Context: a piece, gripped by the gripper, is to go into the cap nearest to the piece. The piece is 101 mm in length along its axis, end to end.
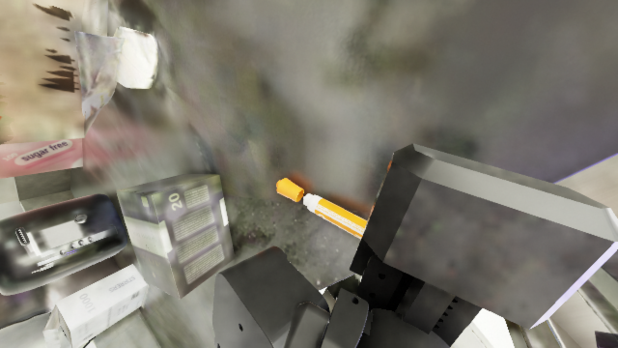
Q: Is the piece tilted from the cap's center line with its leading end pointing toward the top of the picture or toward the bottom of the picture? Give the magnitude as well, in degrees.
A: down, 1 degree

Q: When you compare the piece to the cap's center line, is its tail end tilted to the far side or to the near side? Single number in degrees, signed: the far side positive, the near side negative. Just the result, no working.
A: -6
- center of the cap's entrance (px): x=300, y=195
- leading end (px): x=303, y=197
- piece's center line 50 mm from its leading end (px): x=346, y=220
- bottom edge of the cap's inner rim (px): x=296, y=201
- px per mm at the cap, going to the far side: 0.3
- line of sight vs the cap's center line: 69 degrees
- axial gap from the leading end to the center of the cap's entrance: 4.2 mm
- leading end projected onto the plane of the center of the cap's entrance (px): x=300, y=195
